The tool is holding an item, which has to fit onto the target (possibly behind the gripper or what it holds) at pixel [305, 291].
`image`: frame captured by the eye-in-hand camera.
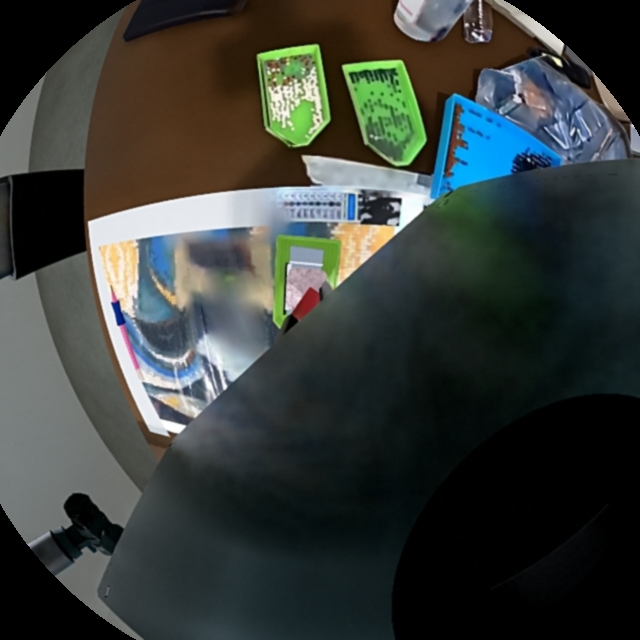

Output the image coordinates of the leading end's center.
(315, 310)
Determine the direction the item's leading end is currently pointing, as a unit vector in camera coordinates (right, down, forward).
[-0.02, -0.34, 0.94]
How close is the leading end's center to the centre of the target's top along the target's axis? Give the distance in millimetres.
34 mm
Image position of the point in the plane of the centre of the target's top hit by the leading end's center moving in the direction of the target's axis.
(318, 293)
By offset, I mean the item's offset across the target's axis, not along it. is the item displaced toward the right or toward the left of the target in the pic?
toward the right
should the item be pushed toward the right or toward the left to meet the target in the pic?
toward the left
